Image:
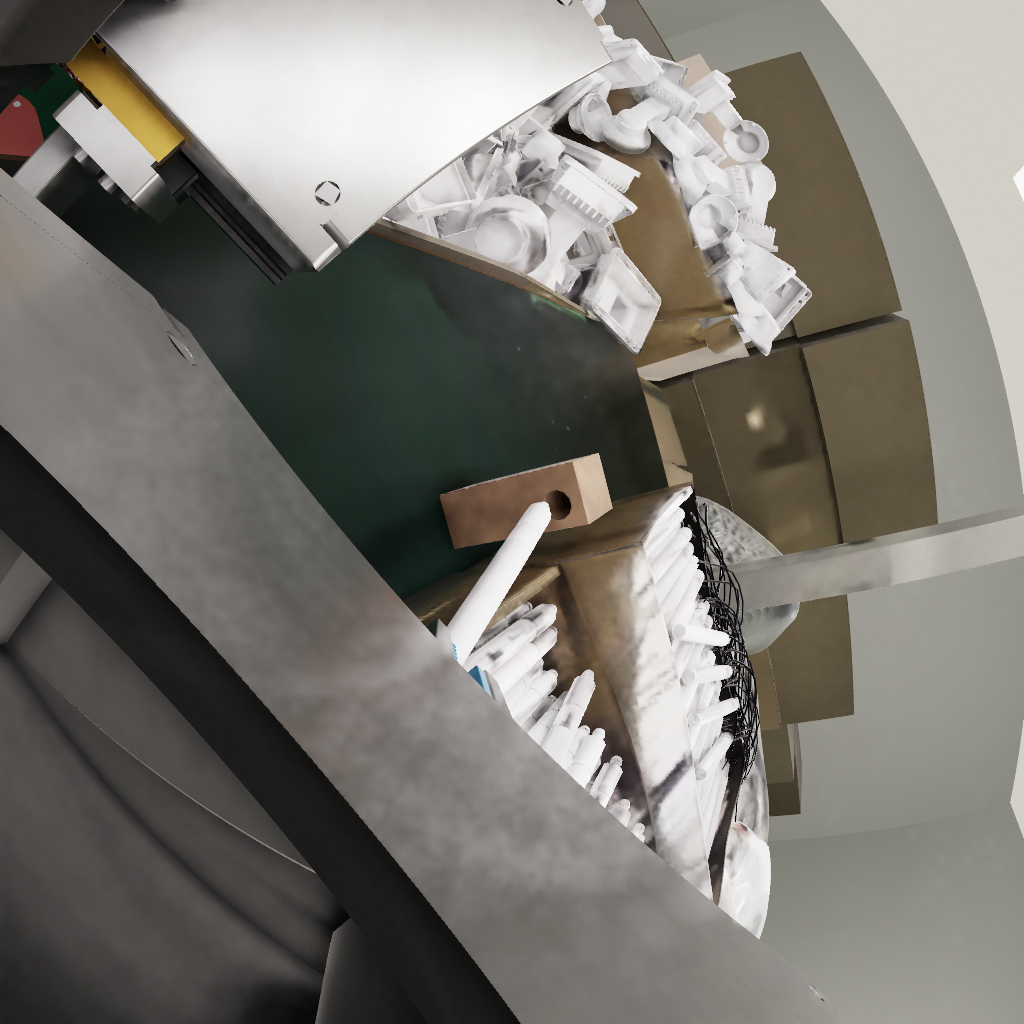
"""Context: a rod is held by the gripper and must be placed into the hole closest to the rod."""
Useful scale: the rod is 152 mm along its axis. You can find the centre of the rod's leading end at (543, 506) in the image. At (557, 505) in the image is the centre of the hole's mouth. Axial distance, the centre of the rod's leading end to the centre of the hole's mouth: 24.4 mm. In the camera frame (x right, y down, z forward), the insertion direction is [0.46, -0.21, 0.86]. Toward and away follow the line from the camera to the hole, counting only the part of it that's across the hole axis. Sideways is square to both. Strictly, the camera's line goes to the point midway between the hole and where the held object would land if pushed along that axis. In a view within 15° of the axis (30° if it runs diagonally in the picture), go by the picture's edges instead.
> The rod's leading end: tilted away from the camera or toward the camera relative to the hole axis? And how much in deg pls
Away, 1°

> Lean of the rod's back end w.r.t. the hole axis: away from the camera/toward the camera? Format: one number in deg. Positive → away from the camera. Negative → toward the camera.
-1

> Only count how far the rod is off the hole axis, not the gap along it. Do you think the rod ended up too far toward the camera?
Yes

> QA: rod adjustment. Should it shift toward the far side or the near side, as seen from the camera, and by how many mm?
Far side, 5 mm

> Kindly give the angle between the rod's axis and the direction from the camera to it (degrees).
30°

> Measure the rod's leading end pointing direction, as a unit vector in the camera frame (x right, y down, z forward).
[0.32, -0.43, 0.85]

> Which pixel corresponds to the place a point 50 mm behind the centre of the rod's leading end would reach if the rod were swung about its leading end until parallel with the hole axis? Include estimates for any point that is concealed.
(490, 532)

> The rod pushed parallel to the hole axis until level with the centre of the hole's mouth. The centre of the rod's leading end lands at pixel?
(563, 497)
